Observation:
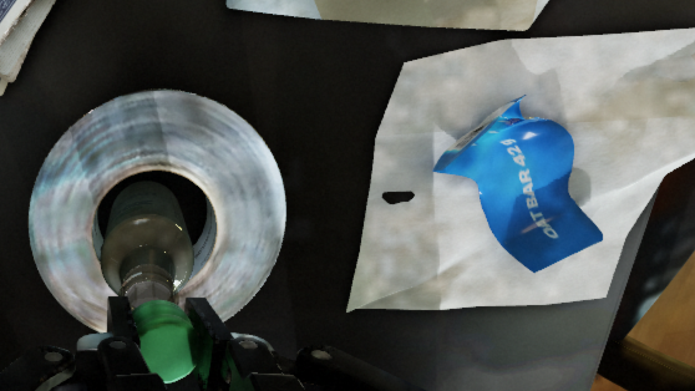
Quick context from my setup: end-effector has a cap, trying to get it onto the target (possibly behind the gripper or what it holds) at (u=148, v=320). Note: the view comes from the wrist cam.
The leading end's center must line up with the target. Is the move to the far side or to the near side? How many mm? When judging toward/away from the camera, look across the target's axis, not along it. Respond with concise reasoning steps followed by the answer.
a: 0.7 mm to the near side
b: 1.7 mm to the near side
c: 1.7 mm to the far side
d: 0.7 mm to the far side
Leading end at [156, 330], target at [148, 320]
Gap along the axis ≈ 5.2 mm
Pushed straight on, it lands at [155, 323]
Its miss has a component of 3.9 px to the far side
Scale that way ≈ 2.29 px/mm
Offset = 3.9 / 2.29 = 1.7 mm
=> b
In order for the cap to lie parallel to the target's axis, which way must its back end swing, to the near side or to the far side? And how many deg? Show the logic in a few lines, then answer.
Leading end at [156, 330]
10 mm back along its center line: [160, 342]
If it were straight, that would be at [156, 343]
The difference has a component of 0.5 px to the near side
At about 2.41 px/mm, that's 0.5 / 2.41 = 0.2 mm
Its back end leans asin(0.2 / 10) = 1° that way, so its leading end points to the far side
=> Far side, 1°
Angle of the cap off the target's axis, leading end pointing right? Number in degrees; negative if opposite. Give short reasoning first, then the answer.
Leading end at [156, 330]
10 mm back along its center line: [160, 342]
If it were straight, that would be at [156, 343]
The difference has a component of 4.0 px right
At about 2.82 px/mm, that's 4.0 / 2.82 = 1.4 mm
Its back end leans asin(1.4 / 10) = 8° that way, so its leading end points left
=> -8
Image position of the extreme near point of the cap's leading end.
[154, 299]
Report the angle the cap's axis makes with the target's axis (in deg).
8°
